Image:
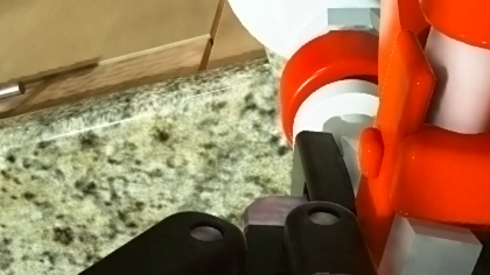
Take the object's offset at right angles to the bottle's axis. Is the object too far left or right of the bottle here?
left
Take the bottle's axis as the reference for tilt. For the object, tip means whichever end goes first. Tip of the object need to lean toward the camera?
No
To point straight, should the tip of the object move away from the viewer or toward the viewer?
away
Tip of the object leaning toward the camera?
Yes
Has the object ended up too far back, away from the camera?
Yes
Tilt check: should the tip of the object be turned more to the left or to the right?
right
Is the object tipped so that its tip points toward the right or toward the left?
Its tip points toward the left.
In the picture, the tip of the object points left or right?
left
